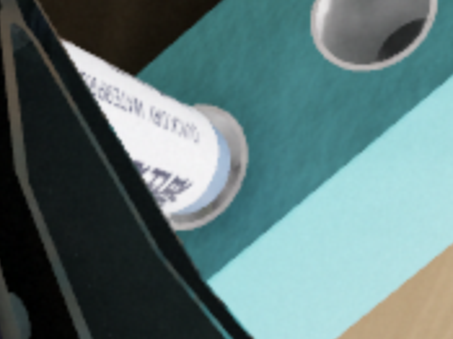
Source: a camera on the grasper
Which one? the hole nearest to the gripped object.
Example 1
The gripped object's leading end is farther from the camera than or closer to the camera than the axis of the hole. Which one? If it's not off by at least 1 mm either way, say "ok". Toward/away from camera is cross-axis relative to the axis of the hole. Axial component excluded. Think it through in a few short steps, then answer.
Leading end at (187, 166), hole at (189, 165)
Gap along the axis ≈ 3.6 mm
Pushed straight in, it lands at (198, 172)
Its miss has a component of 11.4 px closer to the camera
Scale that way ≈ 5.4 px/mm
Offset = 11.4 / 5.4 = 2.1 mm
Answer: Closer
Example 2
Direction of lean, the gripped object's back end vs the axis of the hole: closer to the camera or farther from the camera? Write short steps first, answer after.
If it were straight, the gripped object would be seen about 33° from end-on
It's seen about 25° from end-on
Its back end leans 33 - 25 = 8° closer to the camera, so its leading end points farther from the camera
Answer: Closer
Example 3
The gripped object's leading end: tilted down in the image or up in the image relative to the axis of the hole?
Up
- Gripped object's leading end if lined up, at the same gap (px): (178, 159)
